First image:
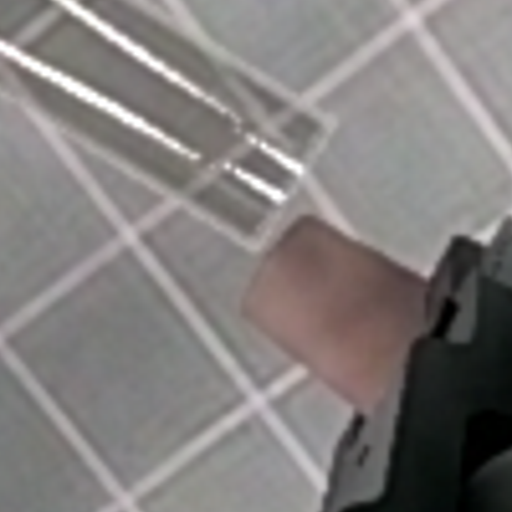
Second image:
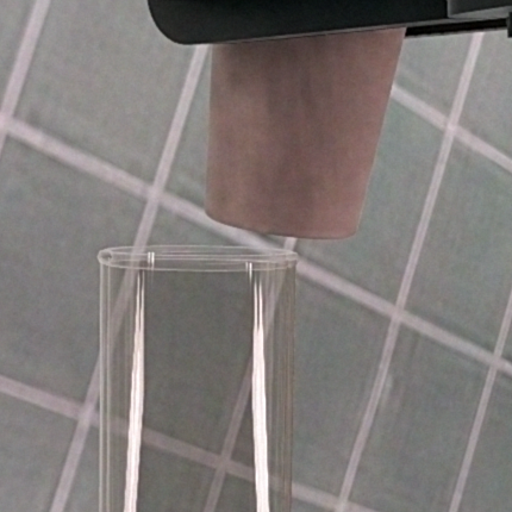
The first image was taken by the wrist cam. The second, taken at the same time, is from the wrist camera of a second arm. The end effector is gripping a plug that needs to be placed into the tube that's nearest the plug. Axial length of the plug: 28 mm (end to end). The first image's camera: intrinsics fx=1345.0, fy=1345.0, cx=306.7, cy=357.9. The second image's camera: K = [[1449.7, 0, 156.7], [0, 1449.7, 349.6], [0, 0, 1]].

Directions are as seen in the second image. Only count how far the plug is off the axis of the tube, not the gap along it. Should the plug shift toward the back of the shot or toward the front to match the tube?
Toward the front
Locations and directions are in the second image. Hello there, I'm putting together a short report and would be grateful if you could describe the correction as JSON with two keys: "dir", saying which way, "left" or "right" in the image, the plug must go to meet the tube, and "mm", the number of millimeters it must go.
{"dir": "left", "mm": 8}
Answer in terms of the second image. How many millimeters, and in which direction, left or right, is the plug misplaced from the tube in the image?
8 mm, right
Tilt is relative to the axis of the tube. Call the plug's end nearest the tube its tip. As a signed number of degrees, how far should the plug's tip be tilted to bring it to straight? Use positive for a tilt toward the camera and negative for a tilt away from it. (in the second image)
+7°
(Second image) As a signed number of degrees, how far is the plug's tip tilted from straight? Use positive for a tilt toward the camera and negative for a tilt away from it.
-7°
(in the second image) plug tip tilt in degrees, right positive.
-7
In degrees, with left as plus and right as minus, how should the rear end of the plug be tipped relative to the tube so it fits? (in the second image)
+7°
